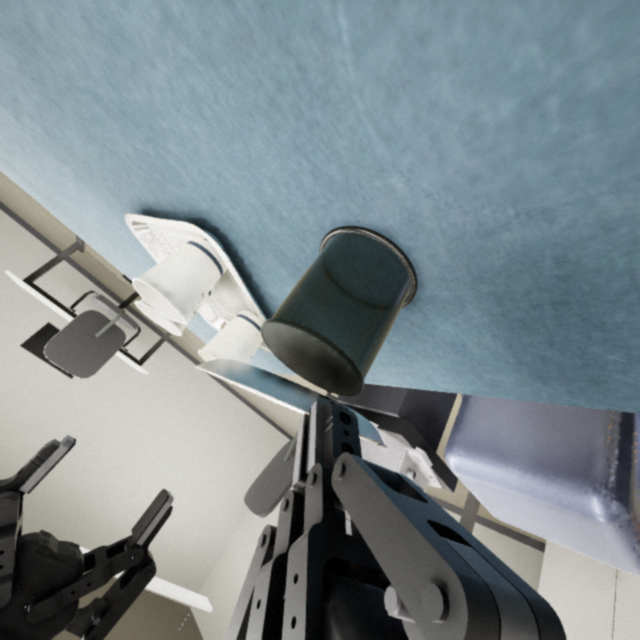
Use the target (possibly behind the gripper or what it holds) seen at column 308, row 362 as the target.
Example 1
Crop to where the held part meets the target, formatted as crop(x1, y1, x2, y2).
crop(160, 240, 380, 460)
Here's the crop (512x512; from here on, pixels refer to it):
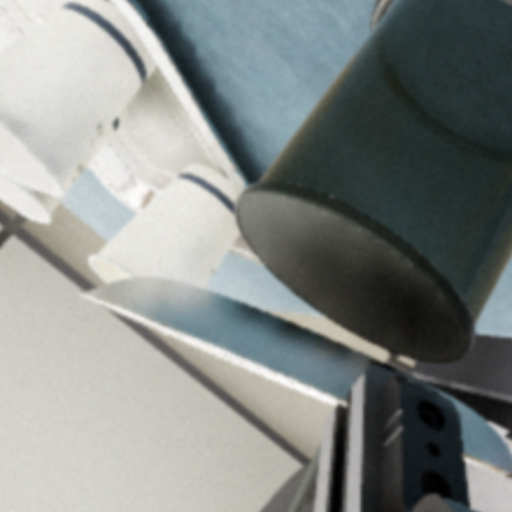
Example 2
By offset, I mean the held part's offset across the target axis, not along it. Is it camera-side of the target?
No.
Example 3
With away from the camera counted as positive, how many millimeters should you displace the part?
-8.6 mm
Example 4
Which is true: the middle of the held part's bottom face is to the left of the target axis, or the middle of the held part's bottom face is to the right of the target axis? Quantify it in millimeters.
3.7 mm right
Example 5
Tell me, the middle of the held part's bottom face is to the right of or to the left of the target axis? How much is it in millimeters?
3.7 mm right
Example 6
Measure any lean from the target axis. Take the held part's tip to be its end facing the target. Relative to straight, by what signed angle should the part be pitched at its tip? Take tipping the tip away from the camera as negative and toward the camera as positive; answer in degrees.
-10°
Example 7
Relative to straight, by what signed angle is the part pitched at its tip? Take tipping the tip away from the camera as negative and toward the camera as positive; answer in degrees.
+10°
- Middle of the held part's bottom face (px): (318, 347)
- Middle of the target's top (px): (346, 284)
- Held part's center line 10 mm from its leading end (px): (305, 378)
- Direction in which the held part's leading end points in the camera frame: [0.38, -0.88, 0.29]
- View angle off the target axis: 71 degrees
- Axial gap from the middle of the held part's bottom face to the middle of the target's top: 18.8 mm
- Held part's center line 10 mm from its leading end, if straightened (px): (300, 375)
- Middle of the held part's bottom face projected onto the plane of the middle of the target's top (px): (350, 298)
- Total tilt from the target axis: 14 degrees
